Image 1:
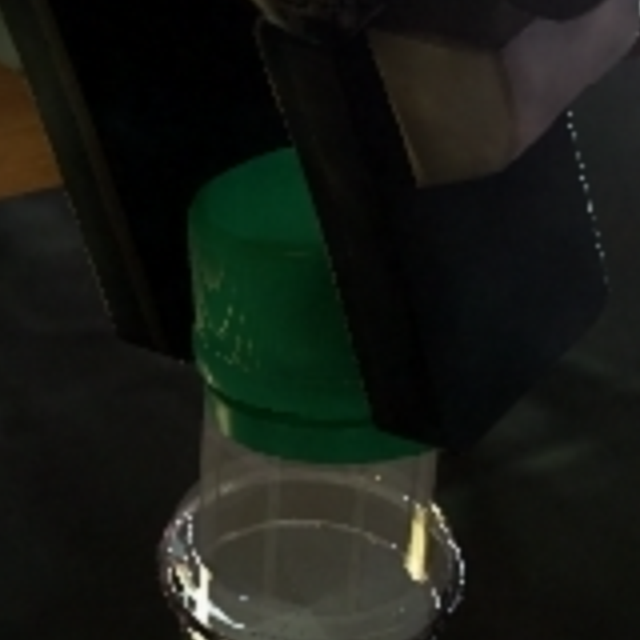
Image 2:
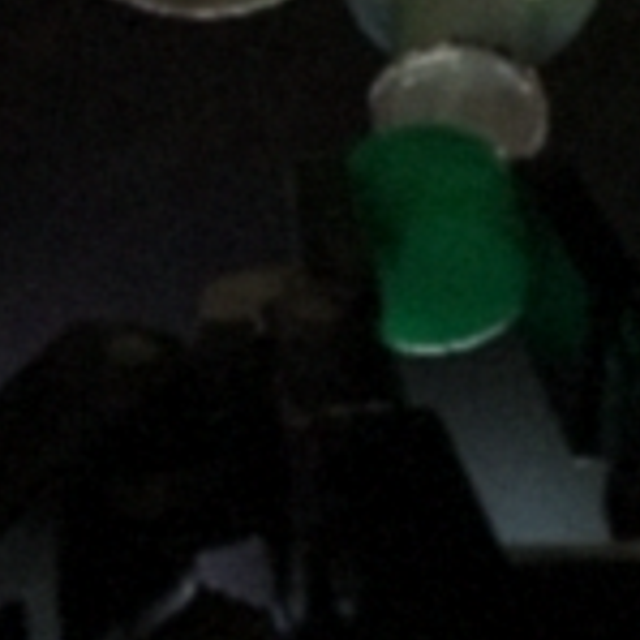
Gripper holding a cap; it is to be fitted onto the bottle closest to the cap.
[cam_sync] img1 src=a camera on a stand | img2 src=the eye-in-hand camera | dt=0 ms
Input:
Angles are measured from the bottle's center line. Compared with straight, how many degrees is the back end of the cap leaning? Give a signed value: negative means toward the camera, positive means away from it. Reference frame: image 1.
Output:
+9°
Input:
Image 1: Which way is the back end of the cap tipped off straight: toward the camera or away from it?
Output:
The back end is tipped away from the camera.
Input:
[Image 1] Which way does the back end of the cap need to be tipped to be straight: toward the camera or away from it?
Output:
The back end needs to be tipped toward the camera.
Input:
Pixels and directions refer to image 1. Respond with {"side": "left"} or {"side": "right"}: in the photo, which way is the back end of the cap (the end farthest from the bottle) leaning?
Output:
{"side": "left"}
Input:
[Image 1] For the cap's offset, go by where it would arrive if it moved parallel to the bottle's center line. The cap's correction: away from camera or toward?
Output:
Away from the camera.
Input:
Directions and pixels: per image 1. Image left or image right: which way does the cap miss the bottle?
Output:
Image right
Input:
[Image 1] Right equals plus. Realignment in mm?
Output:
-3.1 mm
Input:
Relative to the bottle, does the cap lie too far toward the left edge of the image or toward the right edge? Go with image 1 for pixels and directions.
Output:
It lies too far toward the right edge.
